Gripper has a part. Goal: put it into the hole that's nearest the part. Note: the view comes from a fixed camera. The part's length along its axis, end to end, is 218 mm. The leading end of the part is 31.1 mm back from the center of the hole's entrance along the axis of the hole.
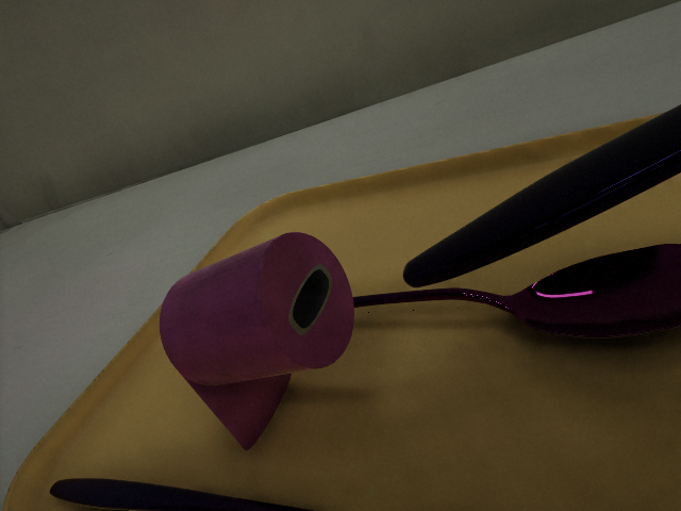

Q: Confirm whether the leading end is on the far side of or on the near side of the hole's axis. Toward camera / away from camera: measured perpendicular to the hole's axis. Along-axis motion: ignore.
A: Near side
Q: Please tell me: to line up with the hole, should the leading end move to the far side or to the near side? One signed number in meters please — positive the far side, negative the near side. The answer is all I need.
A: +0.0050
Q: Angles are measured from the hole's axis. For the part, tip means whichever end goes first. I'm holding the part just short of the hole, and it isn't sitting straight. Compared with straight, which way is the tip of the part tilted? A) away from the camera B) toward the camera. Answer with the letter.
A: B
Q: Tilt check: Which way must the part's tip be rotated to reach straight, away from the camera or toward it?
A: The tip must be rotated 16.4° away from the camera.
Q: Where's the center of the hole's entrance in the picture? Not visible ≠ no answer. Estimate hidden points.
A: [311, 297]
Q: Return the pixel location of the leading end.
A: [403, 279]
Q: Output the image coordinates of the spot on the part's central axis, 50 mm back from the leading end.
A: [640, 157]
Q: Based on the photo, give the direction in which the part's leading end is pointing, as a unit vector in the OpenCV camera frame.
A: [-0.83, 0.46, 0.31]
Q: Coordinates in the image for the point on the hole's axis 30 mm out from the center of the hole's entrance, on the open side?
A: [408, 269]
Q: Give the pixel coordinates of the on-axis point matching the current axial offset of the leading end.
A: [412, 268]
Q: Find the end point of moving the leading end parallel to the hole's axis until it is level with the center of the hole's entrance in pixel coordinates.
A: [301, 307]
